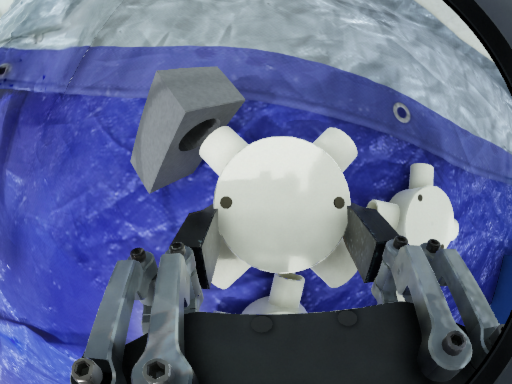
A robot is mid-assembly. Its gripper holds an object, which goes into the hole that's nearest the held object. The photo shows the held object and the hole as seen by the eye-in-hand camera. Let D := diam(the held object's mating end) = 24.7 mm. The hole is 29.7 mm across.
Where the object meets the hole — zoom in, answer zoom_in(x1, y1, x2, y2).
zoom_in(110, 60, 350, 300)
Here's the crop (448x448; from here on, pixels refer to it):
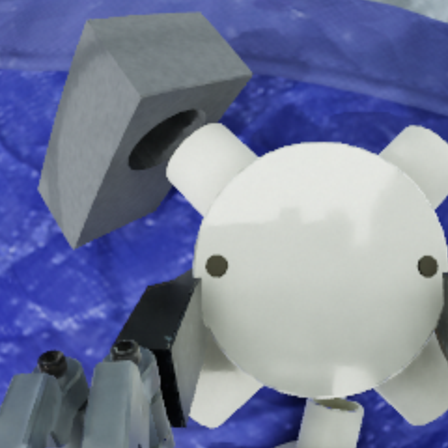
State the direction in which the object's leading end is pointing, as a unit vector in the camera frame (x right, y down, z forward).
[-0.70, -0.70, 0.12]
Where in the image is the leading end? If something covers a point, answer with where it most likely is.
[195, 151]
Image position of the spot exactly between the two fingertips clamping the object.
[316, 261]
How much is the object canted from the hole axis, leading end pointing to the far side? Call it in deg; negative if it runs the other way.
4
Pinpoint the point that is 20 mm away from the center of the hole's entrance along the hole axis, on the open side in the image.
[202, 189]
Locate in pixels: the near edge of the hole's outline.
[155, 125]
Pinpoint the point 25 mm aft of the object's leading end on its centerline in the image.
[248, 204]
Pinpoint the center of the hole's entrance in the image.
[167, 140]
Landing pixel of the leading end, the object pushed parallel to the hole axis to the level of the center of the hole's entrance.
[181, 133]
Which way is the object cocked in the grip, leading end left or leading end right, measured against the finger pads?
Left
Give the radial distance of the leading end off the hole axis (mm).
5.4
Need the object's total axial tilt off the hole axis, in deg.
10
